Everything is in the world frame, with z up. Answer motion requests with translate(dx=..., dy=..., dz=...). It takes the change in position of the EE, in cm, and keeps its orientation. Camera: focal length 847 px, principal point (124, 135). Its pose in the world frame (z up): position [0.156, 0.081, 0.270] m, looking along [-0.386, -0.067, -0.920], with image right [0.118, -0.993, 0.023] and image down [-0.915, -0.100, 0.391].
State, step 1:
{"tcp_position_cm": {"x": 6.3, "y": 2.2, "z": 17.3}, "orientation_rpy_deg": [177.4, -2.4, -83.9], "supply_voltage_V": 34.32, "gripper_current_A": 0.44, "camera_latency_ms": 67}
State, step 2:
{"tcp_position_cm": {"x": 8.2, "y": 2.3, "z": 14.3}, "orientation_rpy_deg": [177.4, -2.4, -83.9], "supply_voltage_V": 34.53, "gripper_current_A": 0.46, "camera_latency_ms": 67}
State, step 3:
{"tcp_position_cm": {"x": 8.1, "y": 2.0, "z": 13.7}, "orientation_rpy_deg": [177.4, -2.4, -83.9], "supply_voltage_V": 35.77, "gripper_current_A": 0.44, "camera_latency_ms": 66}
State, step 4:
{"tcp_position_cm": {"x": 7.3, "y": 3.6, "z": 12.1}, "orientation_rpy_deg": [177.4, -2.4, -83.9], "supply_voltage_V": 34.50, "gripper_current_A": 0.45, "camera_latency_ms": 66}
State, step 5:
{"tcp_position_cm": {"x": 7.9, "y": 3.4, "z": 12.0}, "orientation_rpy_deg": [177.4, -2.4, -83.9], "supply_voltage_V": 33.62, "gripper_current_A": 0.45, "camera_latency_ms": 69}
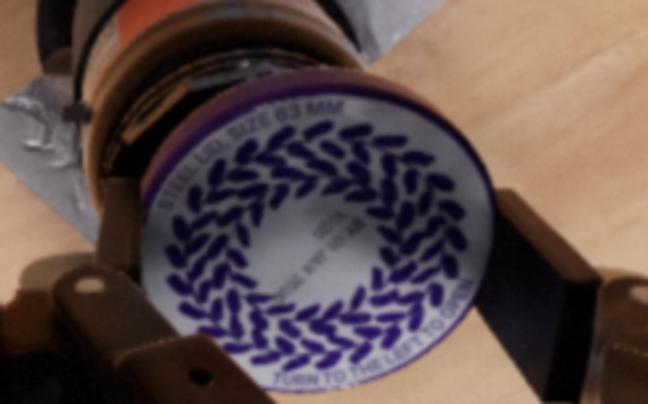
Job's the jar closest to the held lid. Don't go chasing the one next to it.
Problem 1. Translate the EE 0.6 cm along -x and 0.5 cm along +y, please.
translate(dx=-0.6, dy=0.5, dz=0.0)
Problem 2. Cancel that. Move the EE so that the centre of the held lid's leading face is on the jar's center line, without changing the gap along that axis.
translate(dx=-0.2, dy=0.8, dz=0.0)
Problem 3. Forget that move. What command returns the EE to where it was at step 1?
translate(dx=-1.6, dy=-1.2, dz=5.3)
